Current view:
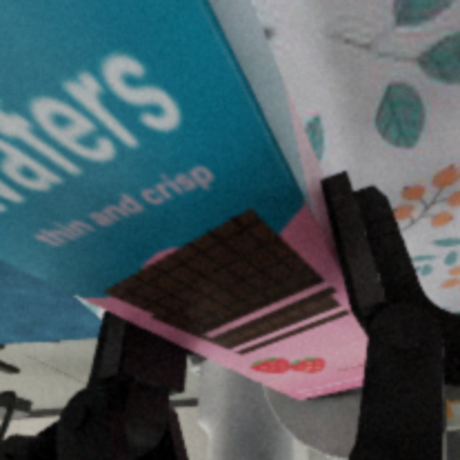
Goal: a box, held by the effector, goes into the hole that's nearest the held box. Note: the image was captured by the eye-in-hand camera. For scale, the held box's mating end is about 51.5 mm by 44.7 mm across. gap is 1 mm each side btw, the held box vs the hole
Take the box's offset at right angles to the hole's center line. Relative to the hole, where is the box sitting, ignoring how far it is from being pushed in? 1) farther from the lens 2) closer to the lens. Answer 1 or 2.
2
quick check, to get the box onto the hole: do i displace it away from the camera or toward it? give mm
away from the camera, 5.0 mm
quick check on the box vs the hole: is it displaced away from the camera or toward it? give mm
toward the camera, 5.0 mm
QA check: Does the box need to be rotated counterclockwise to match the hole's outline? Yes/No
No
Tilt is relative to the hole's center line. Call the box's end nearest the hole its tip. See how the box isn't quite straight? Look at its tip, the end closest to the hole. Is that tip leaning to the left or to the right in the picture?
Right
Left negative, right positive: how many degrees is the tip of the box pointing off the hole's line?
9°
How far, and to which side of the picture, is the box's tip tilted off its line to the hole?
9° to the right
